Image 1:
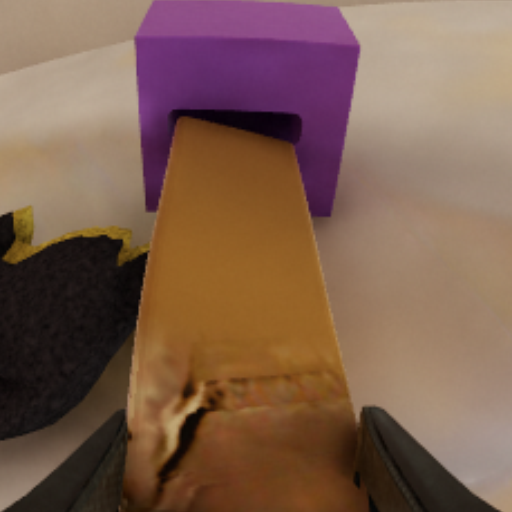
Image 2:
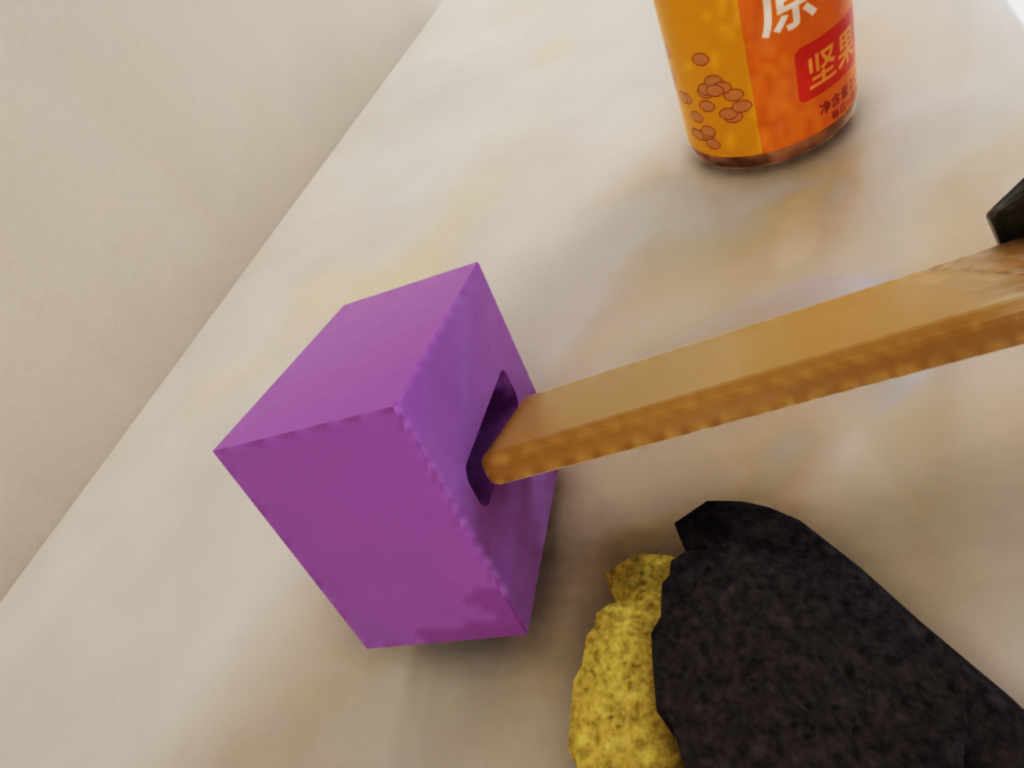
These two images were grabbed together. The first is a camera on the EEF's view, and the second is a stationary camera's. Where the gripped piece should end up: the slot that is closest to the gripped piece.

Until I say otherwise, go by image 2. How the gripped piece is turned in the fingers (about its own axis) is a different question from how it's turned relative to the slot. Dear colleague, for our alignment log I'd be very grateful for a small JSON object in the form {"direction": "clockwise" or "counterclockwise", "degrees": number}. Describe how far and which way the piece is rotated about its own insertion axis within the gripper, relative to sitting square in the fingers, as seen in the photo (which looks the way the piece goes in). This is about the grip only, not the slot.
{"direction": "clockwise", "degrees": 17}
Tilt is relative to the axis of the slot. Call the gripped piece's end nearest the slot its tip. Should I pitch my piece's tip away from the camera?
No.
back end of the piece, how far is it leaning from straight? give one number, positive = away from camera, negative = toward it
-2°
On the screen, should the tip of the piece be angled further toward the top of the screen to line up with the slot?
Yes
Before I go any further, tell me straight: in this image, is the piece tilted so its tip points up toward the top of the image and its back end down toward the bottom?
No
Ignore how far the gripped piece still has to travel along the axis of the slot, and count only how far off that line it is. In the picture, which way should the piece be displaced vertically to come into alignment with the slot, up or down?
Up
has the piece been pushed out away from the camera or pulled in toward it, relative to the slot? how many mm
pushed out away from the camera, 2 mm
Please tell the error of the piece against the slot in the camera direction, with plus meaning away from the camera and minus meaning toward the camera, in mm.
+2 mm
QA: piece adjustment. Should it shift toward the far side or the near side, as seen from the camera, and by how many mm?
Near side, 2 mm
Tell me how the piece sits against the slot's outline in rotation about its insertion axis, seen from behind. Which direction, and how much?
Clockwise, 14 degrees
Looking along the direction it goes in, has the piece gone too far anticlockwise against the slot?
No
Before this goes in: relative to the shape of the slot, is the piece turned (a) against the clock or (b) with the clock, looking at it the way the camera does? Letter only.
b
